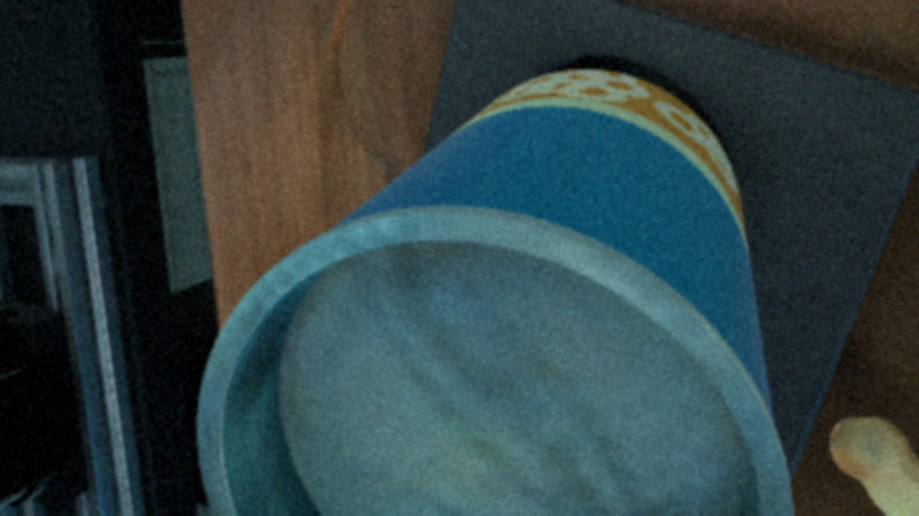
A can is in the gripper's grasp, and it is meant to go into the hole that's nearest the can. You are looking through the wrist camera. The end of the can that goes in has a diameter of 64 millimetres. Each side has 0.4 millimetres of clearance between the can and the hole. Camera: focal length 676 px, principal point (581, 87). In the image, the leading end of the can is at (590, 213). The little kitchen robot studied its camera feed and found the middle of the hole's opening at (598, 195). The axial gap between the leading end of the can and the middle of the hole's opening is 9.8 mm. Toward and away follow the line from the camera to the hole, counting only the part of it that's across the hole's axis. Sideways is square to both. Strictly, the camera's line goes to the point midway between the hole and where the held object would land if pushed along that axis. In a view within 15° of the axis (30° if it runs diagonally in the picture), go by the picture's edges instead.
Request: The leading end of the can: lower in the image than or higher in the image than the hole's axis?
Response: Lower

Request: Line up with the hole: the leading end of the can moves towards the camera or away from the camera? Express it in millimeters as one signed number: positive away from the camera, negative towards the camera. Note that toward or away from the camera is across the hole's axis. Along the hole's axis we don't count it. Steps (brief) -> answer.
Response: Leading end at (590, 213), hole at (598, 195)
Gap along the axis ≈ 9.8 mm
Pushed straight in, it lands at (607, 202)
Its miss has a component of 4.0 px towards the camera
Scale that way ≈ 3.84 px/mm
Offset = 4.0 / 3.84 = 1.0 mm
Final answer: +1.0

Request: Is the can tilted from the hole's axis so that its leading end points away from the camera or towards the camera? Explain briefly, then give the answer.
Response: Leading end at (590, 213)
50 mm back along its center line: (535, 348)
If it were straight, that would be at (451, 301)
The difference has a component of 41.4 px towards the camera
At about 5.34 px/mm, that's 41.4 / 5.34 = 7.8 mm
Its back end leans asin(7.8 / 50) = 9° that way, so its leading end points away from the camera
Final answer: Away

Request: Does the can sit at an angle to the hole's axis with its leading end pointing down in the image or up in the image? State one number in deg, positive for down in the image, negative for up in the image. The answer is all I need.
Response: -14
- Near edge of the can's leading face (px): (712, 132)
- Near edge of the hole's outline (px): (714, 124)
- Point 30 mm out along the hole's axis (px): (535, 233)
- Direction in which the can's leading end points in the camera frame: [0.17, -0.21, 0.96]
